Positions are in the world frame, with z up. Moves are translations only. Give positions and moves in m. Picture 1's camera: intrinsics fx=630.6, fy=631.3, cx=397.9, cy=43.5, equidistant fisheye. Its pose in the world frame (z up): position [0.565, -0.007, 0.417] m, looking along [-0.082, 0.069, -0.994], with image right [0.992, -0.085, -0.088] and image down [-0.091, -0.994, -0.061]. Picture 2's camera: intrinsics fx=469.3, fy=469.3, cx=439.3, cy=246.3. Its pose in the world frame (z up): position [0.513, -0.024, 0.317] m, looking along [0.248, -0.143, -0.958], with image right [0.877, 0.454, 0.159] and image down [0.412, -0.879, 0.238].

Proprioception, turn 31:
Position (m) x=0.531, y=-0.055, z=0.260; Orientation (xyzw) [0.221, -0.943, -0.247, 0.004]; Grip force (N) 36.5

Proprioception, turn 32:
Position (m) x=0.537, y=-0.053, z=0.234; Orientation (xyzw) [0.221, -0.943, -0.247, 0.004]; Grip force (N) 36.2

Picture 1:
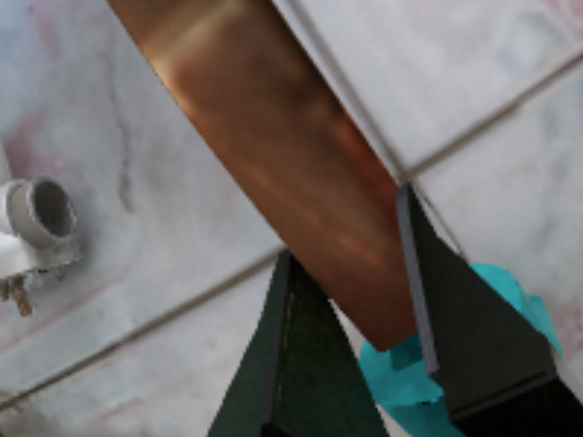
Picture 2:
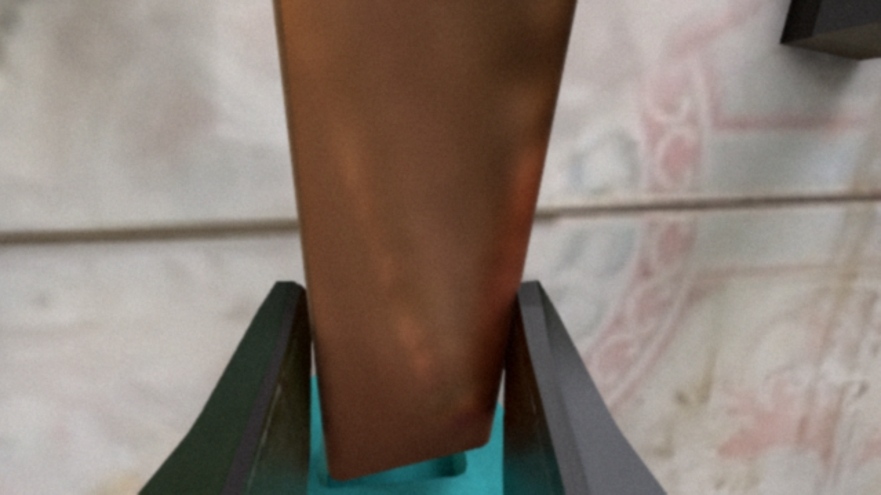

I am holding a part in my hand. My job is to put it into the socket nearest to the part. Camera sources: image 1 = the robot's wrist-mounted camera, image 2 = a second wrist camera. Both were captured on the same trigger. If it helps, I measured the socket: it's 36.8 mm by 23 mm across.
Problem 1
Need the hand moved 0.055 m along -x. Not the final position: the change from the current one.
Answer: x=-0.055, y=0.000, z=0.000
